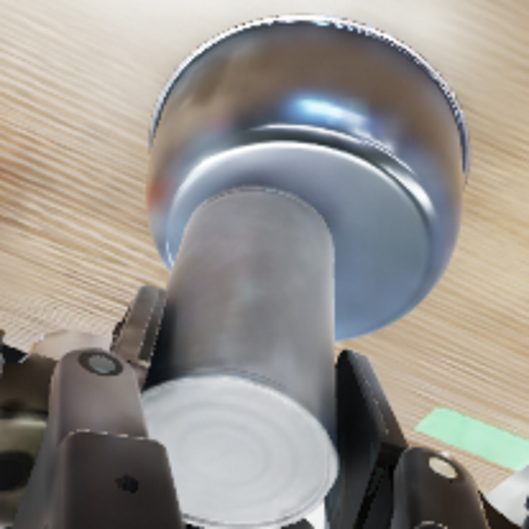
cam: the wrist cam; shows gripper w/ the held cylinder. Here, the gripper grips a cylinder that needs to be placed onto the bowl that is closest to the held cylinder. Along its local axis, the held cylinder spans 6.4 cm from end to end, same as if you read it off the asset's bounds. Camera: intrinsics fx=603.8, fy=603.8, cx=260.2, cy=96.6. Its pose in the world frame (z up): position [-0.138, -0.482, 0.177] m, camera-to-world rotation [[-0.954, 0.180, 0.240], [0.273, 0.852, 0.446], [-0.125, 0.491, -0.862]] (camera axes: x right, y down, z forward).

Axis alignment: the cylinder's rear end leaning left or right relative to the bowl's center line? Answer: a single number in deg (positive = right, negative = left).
1

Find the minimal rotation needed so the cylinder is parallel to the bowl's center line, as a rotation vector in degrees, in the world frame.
[-6, 3, 0]

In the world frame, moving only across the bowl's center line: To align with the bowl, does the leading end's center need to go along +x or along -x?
-x

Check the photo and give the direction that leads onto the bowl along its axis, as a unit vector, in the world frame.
[0.00, 0.00, -1.00]

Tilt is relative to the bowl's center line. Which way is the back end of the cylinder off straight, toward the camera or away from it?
Toward the camera, by 6°.

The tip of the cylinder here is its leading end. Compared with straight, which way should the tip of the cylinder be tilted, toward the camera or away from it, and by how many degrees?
Toward the camera, 6°

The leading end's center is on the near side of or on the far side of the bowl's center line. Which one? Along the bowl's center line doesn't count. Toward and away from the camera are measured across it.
Near side

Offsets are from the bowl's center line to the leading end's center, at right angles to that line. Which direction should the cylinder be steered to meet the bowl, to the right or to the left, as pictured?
It should be steered to the right.
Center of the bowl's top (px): (295, 252)
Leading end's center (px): (258, 248)
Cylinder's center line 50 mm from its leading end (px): (233, 399)
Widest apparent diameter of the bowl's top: 277 px
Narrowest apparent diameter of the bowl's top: 205 px
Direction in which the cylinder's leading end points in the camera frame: [0.10, -0.40, 0.91]
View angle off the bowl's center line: 44 deg
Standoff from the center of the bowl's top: 1.10 cm
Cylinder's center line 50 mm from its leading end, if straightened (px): (227, 415)
